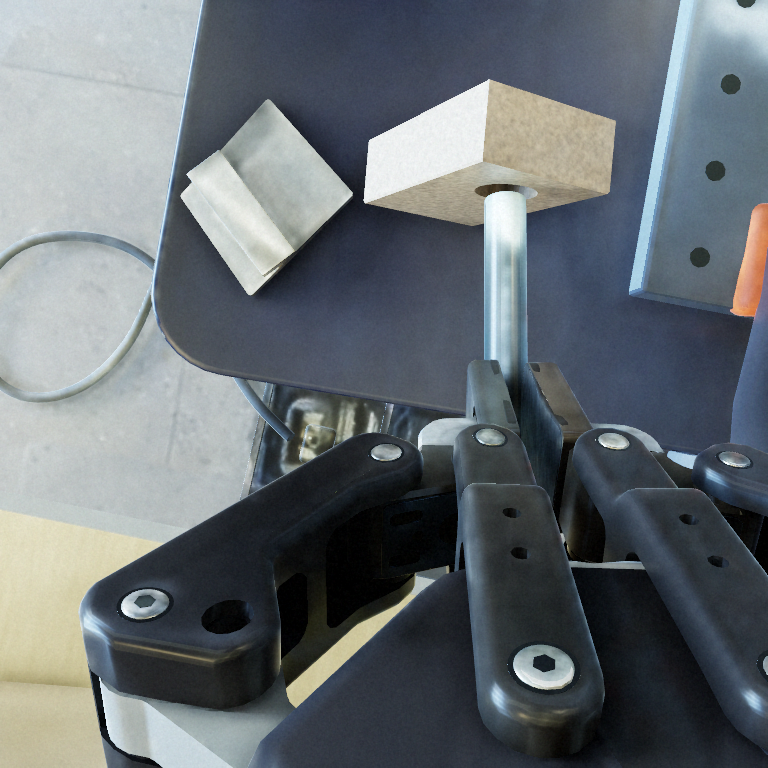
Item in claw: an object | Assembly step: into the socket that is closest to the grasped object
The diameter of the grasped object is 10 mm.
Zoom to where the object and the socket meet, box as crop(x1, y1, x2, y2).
crop(370, 120, 630, 380)
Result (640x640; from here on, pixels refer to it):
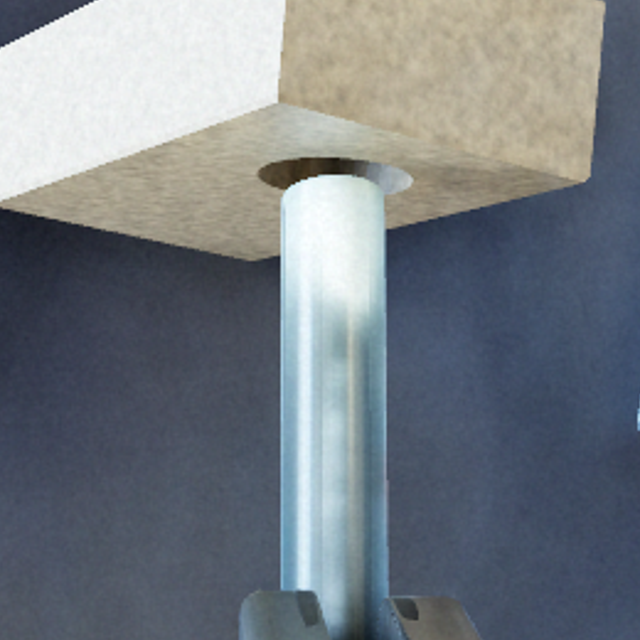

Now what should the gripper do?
Swing the object's rear end 5° left and 10° away from the camera, pivoting on its leading end. Shift the object 5 mm away from the camera. Then slide it straight in.
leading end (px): [332, 194]
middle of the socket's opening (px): [334, 178]
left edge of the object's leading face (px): [281, 195]
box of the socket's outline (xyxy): [257, 157, 412, 197]
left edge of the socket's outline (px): [256, 174]
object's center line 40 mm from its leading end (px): [334, 589]
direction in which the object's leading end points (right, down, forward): [0.03, -0.98, 0.19]
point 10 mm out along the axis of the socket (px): [325, 276]
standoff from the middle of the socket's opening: 3 mm
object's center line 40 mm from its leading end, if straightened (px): [297, 597]
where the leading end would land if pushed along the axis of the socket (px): [335, 164]
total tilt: 11°
